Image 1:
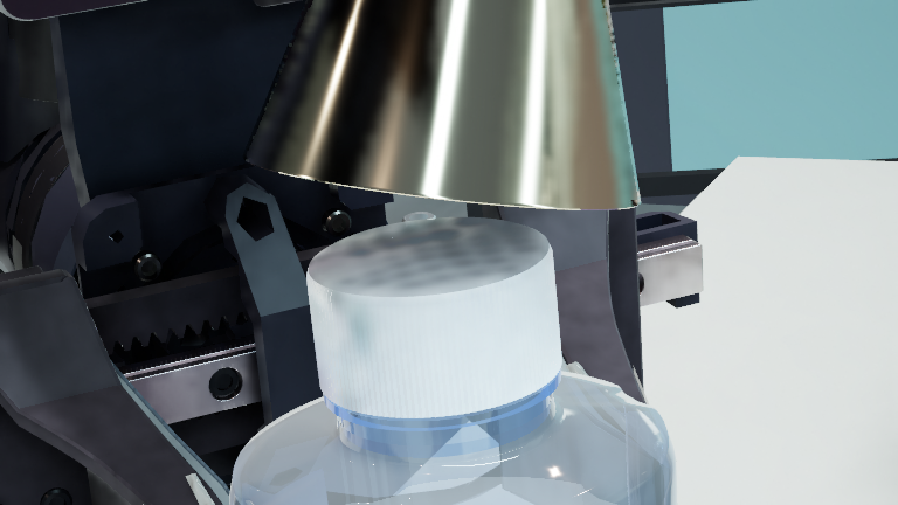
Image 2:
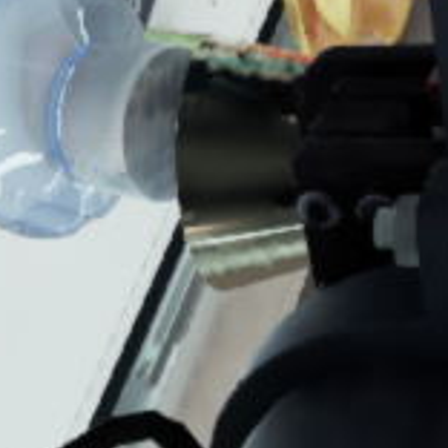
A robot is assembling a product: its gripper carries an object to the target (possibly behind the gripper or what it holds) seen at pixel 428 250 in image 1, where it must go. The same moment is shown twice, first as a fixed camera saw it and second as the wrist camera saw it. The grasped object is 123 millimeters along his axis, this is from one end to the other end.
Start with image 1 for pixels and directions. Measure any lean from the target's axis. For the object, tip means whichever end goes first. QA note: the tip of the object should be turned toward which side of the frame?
Right

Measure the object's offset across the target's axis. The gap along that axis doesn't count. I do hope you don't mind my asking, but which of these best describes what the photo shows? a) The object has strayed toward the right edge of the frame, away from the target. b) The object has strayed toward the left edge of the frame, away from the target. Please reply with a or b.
a

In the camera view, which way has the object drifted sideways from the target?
To the right

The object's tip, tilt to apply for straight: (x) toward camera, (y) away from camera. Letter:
y

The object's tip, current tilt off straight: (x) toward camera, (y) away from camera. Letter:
x

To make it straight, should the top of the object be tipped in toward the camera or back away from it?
It should be tipped 11 degrees in toward the camera.

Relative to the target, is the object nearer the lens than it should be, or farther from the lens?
Nearer
